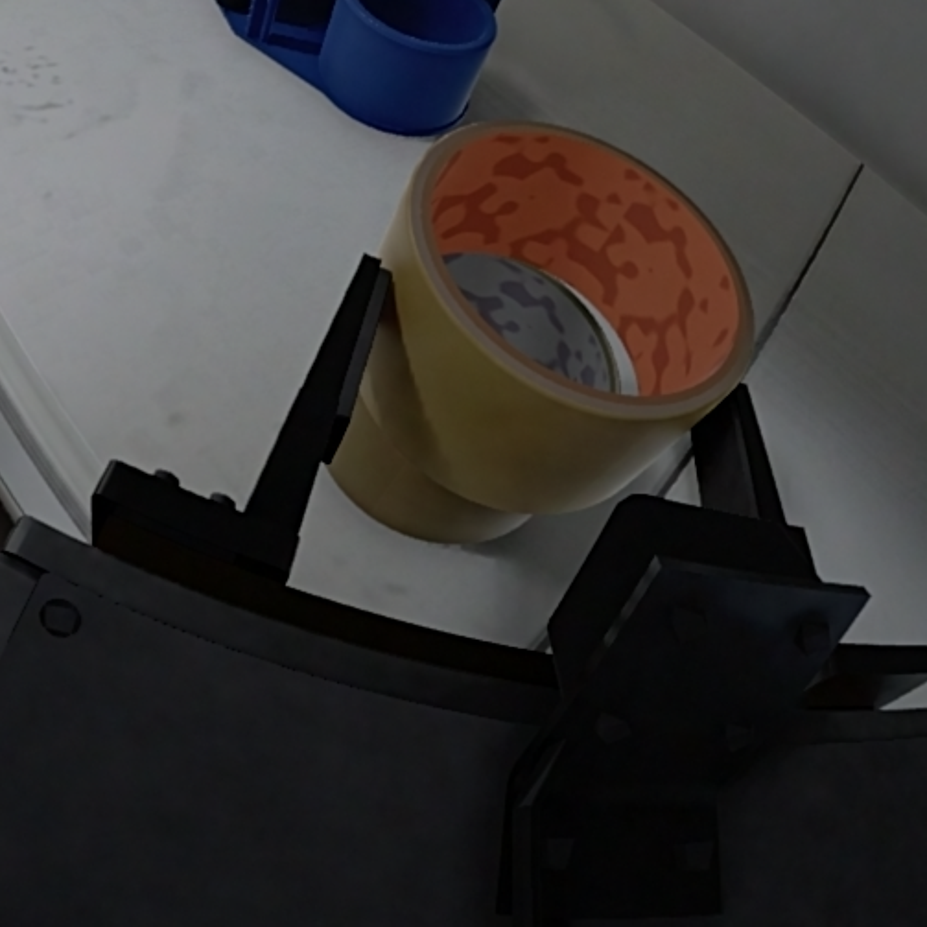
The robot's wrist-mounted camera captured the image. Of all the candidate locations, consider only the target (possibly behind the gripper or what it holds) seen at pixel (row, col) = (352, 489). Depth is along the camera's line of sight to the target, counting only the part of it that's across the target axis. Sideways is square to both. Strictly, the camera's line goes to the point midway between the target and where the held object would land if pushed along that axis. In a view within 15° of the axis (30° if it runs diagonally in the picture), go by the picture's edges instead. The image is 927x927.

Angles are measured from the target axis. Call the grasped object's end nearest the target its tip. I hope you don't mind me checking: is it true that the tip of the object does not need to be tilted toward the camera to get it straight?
Yes

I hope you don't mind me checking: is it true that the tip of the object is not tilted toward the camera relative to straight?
No

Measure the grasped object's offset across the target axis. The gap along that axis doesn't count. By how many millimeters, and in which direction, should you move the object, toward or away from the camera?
10.8 mm away from the camera

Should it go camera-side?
No.

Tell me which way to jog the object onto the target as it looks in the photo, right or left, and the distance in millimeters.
Left, 6.6 millimeters

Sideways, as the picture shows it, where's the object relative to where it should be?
Too far right
